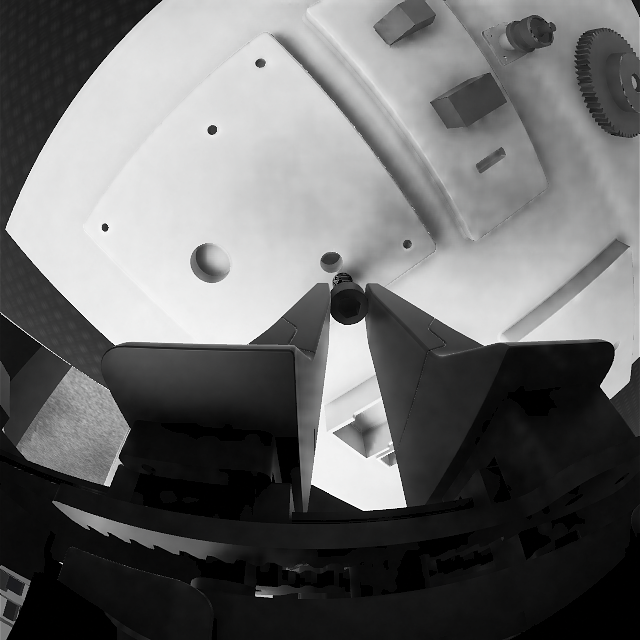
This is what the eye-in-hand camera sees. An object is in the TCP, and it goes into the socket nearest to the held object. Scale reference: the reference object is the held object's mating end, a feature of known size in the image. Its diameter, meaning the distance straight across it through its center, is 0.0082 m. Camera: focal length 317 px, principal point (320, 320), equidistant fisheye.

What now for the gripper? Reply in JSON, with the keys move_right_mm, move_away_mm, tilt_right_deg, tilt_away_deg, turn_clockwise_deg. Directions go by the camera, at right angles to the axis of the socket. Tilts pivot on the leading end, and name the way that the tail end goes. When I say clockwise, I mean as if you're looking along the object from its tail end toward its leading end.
{"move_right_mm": -2.0, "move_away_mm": -8.7, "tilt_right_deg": 1, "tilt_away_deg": 7, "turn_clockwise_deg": 0}
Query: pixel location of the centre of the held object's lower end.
(342, 281)
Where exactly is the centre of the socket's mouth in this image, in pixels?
(331, 262)
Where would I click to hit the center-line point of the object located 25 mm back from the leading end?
(348, 304)
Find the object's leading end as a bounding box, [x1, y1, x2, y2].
[332, 272, 352, 291]
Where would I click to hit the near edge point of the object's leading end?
(339, 272)
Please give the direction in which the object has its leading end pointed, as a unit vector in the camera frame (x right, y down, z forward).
[-0.02, -0.41, 0.91]
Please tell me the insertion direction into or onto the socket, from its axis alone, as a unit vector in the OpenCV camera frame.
[-0.06, -0.50, 0.86]
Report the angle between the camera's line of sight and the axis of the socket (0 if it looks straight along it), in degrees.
21°
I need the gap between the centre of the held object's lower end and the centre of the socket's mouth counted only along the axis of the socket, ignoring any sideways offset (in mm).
2 mm
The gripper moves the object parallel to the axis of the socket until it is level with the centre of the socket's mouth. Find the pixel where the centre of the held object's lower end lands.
(341, 280)
